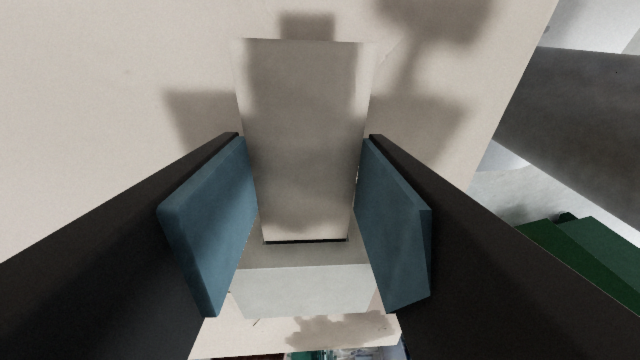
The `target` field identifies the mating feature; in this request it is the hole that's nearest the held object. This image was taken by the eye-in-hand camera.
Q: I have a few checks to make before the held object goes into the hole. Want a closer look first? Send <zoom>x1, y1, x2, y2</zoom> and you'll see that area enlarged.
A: <zoom>150, 0, 470, 320</zoom>
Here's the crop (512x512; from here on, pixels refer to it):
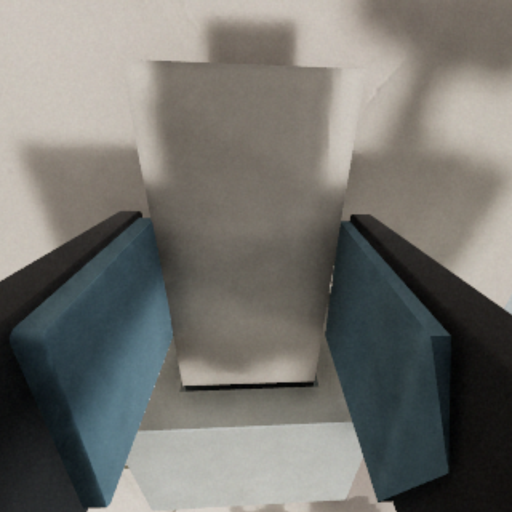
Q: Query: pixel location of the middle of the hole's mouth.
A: (250, 381)
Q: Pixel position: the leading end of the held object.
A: (249, 380)
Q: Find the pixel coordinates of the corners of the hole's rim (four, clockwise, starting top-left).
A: (182, 375), (315, 371), (318, 386), (179, 391)
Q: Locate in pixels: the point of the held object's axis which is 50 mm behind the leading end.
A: (248, 206)
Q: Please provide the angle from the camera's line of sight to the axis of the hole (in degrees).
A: 36°
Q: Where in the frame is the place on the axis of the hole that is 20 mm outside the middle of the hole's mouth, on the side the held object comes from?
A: (248, 331)
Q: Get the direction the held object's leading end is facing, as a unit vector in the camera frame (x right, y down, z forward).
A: [-0.03, 0.82, 0.57]
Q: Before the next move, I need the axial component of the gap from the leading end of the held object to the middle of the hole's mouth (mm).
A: 3 mm
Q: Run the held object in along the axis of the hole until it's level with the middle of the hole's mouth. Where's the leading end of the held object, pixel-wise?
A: (249, 386)
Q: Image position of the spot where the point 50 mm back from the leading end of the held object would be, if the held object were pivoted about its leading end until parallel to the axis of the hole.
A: (244, 210)
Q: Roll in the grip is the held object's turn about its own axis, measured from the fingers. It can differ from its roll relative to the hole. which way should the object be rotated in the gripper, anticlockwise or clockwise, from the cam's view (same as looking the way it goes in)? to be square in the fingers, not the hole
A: clockwise
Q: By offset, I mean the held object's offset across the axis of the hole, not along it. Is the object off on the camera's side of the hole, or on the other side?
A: the camera's side
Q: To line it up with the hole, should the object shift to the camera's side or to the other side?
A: the other side
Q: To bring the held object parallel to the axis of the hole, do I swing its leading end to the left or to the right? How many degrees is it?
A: right, 1°
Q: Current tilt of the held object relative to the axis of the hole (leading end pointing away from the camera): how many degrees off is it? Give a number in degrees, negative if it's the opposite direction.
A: -3
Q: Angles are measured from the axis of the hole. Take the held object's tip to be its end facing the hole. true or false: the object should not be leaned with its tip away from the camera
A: false
